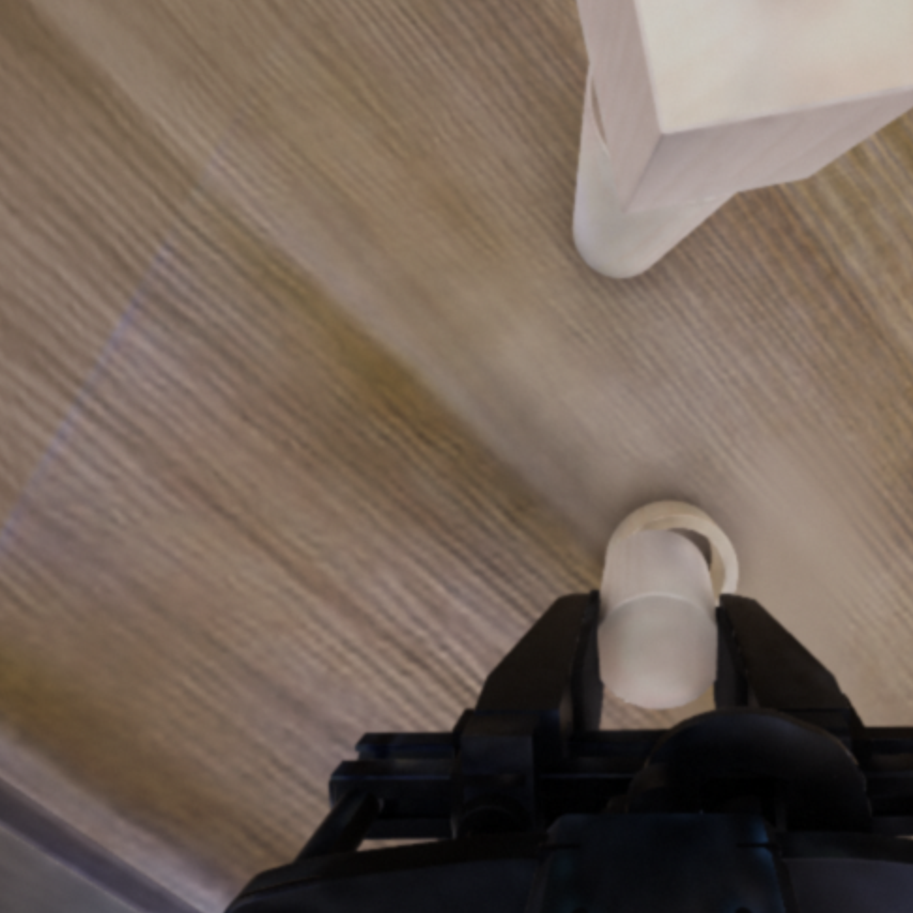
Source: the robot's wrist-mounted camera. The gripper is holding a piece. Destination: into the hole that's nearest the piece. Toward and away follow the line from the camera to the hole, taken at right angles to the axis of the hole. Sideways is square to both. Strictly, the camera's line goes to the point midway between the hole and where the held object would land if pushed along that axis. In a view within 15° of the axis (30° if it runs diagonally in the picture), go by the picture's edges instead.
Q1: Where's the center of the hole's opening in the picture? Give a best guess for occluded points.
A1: (675, 578)
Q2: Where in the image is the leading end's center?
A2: (656, 578)
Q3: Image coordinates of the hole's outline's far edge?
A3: (694, 621)
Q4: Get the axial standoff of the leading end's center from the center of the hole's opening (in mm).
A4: 17.6
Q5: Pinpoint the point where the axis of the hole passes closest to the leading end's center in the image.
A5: (689, 606)
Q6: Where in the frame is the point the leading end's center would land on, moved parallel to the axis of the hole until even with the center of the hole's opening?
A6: (645, 552)
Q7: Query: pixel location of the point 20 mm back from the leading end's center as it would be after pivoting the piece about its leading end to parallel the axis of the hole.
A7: (671, 615)
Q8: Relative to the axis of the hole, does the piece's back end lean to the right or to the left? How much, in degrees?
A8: 11° left
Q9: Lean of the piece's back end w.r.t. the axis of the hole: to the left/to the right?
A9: left
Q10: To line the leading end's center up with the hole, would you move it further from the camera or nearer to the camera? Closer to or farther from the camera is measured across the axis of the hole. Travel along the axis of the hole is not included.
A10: further
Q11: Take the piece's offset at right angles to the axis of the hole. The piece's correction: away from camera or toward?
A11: Away from the camera.
